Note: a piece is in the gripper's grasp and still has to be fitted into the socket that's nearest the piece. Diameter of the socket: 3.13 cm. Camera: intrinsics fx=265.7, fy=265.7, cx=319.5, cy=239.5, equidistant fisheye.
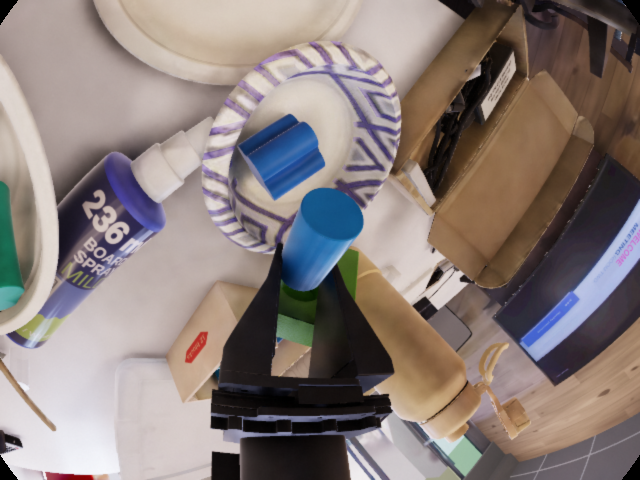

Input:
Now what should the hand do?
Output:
Tilt the piece's tail end 6° left and 19° to the far side, pivoting on its leading end. Move the piece 4 mm right and 15 mm to the far side. Then guide it straight in.
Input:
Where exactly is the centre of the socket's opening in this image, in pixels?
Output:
[301, 284]
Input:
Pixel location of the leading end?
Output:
[300, 269]
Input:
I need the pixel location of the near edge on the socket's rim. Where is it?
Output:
[296, 300]
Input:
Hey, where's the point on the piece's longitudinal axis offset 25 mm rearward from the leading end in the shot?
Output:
[312, 249]
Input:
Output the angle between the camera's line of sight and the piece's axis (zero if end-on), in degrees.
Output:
29
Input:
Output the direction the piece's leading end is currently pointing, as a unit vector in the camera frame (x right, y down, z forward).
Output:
[-0.30, 0.52, 0.80]
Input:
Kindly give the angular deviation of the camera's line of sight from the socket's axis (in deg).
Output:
45
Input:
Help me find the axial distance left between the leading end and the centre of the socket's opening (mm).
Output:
28
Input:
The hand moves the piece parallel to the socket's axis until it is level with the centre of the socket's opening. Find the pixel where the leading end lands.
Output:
[291, 297]
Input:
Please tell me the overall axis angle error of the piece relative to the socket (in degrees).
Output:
20
